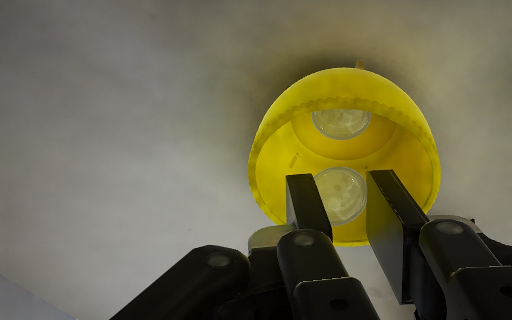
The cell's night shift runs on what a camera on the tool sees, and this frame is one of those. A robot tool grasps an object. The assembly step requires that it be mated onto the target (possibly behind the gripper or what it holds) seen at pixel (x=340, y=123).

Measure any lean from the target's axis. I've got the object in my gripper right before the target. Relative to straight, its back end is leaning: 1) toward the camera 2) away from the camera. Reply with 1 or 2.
1
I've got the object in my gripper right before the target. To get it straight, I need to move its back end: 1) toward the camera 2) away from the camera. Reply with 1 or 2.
2
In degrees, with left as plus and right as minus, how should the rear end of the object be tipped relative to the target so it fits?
+12°
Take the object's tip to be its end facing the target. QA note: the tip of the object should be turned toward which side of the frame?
Right
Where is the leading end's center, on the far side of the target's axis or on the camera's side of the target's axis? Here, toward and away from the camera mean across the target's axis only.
Far side
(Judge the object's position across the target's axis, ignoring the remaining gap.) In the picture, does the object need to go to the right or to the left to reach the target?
It needs to go to the right.
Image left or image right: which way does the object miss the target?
Image left
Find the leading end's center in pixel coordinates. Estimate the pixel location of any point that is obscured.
(334, 191)
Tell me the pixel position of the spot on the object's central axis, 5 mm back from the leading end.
(337, 201)
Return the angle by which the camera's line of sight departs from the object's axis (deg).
39
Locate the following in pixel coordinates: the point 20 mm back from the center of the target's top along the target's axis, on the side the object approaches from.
(339, 161)
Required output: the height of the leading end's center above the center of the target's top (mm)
31.1
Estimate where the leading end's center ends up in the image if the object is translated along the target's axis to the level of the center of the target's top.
(337, 129)
